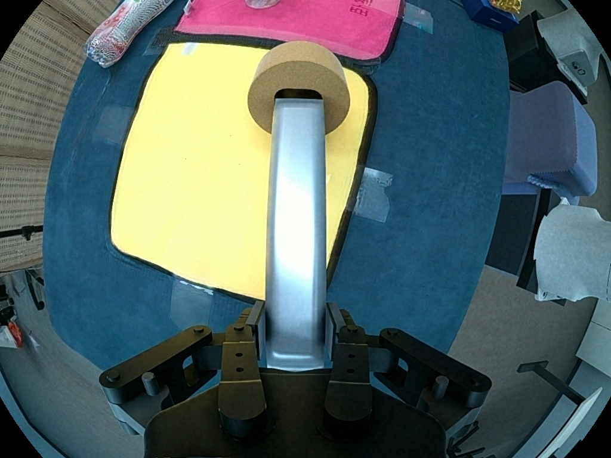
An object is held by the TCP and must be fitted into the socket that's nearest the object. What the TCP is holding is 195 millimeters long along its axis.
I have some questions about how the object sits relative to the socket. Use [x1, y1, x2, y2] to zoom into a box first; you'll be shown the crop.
[200, 10, 440, 250]
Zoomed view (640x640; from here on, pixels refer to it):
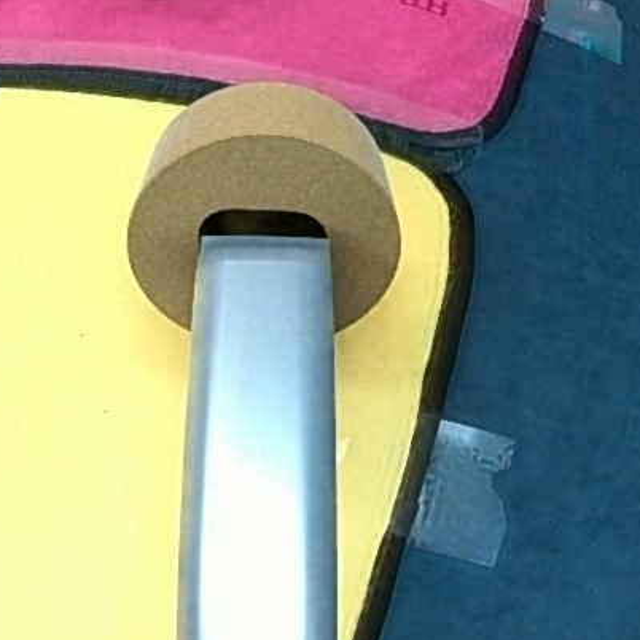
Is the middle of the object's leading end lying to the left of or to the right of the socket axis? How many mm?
right, 0.5 mm
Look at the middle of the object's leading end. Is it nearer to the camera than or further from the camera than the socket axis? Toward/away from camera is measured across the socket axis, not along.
nearer
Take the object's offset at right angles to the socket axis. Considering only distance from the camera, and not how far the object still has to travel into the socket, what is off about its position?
It is too close to the camera
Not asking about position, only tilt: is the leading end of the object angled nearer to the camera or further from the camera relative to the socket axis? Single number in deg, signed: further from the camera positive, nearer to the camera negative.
-18
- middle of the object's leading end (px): [265, 236]
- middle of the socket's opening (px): [263, 253]
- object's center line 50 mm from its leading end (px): [262, 388]
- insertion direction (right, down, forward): [0.00, -0.90, 0.43]
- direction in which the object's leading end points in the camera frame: [0.01, -0.99, 0.14]
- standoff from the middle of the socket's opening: 1.7 mm
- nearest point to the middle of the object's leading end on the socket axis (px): [263, 256]
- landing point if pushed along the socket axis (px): [266, 232]
